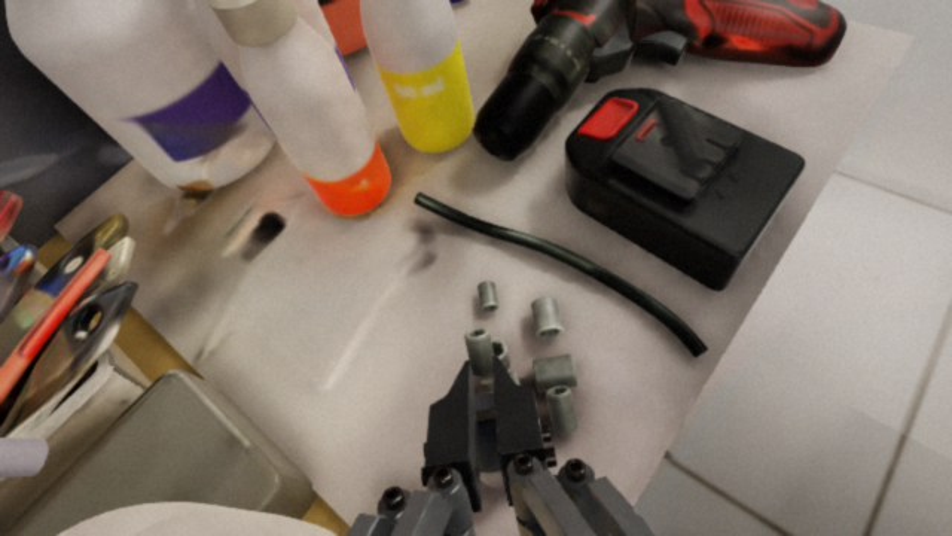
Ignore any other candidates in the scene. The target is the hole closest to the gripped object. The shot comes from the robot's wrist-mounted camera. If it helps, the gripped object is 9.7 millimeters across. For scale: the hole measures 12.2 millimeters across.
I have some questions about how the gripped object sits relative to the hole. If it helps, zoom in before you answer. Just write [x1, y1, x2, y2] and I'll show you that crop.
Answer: [400, 290, 550, 440]
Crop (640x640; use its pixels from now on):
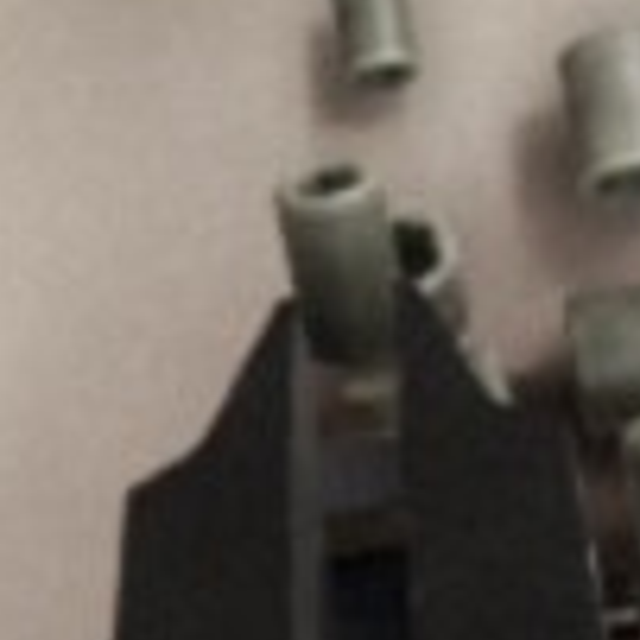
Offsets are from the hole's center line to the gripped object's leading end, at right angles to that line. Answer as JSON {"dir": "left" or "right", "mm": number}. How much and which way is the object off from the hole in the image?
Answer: {"dir": "right", "mm": 2.6}
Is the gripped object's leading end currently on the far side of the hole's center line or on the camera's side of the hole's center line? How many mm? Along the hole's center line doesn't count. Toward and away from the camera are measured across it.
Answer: 8.5 mm to the far side
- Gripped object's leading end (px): [358, 342]
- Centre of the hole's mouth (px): [357, 471]
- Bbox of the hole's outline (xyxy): [289, 433, 426, 510]
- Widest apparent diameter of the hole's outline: 139 px
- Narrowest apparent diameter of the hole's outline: 71 px
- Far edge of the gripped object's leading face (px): [352, 316]
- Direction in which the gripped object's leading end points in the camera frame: [0.18, 0.93, 0.31]
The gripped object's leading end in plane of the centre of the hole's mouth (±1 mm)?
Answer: No
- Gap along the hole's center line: 7.9 mm
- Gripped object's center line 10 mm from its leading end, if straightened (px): [337, 243]
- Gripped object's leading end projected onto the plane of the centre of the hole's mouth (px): [375, 418]
